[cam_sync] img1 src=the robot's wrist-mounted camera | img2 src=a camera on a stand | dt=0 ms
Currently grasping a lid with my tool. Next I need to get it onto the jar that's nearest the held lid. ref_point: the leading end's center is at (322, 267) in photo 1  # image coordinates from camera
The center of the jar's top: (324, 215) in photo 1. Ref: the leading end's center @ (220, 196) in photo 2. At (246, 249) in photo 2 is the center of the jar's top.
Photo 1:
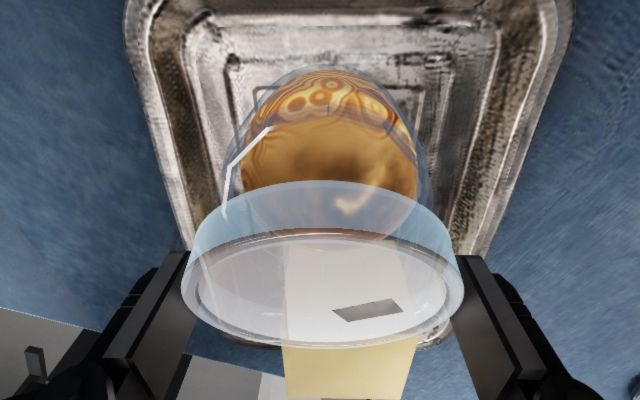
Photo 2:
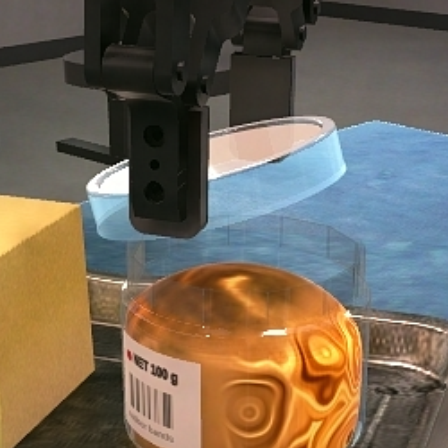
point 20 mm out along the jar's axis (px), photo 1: (323, 253)
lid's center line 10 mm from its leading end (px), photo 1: (321, 295)
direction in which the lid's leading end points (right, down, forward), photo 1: [0.01, -0.75, 0.66]
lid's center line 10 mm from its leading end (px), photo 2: (213, 167)
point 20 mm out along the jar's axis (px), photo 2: (246, 190)
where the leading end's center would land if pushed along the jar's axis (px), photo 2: (220, 245)
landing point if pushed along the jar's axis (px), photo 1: (323, 234)
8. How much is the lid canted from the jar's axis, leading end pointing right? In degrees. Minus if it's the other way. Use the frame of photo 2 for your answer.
14
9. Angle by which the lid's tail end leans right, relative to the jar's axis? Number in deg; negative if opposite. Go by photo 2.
-14
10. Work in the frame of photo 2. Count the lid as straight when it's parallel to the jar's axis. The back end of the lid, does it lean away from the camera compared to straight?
Yes
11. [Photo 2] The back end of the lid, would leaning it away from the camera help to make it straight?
No
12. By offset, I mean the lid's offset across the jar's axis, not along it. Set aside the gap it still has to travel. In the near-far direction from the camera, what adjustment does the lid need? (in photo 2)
Move it nearer the camera.
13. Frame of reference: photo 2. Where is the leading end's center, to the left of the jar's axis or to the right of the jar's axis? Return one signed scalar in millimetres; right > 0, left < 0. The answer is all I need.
-8.5
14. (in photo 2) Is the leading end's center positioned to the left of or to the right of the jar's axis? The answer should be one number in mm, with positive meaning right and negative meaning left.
-8.5
